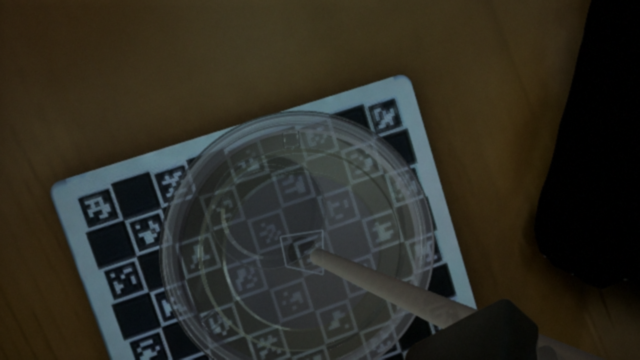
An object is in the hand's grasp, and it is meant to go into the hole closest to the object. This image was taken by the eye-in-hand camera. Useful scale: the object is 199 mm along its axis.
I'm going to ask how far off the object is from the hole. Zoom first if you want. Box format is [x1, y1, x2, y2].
[270, 230, 370, 330]
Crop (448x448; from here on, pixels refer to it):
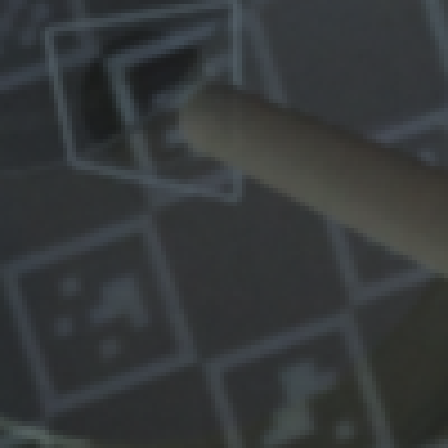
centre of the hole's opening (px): [168, 97]
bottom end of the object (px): [215, 118]
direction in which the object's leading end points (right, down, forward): [-0.23, 0.01, 0.97]
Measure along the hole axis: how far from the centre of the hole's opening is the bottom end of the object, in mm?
Unclear when looking along the axis: probably 0 to 13 mm. A look from the side would settle it.
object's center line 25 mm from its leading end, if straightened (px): [270, 180]
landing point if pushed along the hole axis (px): [211, 113]
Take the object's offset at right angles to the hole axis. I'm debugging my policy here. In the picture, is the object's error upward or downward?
Downward
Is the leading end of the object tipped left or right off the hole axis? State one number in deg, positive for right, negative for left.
-4
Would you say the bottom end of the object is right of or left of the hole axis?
right
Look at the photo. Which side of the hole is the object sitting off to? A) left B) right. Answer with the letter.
B
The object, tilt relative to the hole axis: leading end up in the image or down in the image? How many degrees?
4° down
